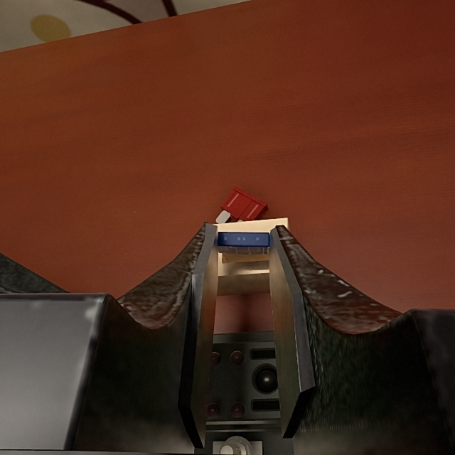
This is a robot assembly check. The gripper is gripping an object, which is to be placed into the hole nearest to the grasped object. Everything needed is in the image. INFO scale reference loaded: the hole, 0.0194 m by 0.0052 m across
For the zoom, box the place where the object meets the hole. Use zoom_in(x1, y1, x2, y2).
zoom_in(190, 180, 300, 290)
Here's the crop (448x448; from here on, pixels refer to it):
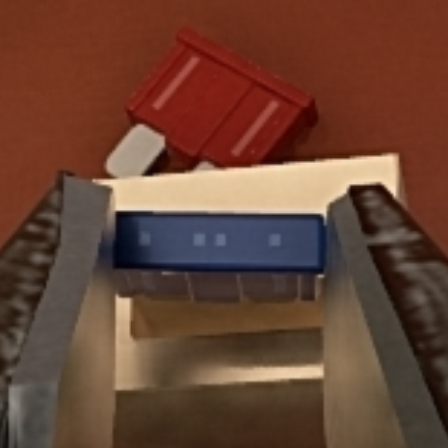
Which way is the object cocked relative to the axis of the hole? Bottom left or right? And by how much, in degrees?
Left, 3°
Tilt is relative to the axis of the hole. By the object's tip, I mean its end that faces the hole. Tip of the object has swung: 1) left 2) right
1
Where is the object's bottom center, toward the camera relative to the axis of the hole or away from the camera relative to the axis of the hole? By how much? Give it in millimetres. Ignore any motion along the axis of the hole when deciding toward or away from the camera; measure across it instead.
0 mm
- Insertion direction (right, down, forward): [0.21, 0.47, 0.86]
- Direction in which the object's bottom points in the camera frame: [0.08, 0.31, 0.95]
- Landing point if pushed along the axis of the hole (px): (225, 308)
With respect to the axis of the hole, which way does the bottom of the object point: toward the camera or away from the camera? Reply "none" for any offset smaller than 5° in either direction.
Away
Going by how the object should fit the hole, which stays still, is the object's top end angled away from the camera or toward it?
The top end is angled 12 degrees toward the camera.
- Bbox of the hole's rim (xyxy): [129, 276, 330, 340]
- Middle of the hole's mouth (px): (228, 308)
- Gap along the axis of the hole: 2 mm
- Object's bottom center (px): (220, 298)
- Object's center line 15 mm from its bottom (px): (213, 255)
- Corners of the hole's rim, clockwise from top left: (131, 291), (328, 276), (330, 326), (129, 340)
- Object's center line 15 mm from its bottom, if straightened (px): (190, 227)
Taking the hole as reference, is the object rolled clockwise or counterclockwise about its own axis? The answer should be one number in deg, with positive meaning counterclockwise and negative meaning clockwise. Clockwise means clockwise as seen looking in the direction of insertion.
-3
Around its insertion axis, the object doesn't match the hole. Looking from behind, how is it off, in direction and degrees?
Clockwise by 3°
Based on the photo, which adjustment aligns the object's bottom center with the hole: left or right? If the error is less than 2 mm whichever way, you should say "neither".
neither
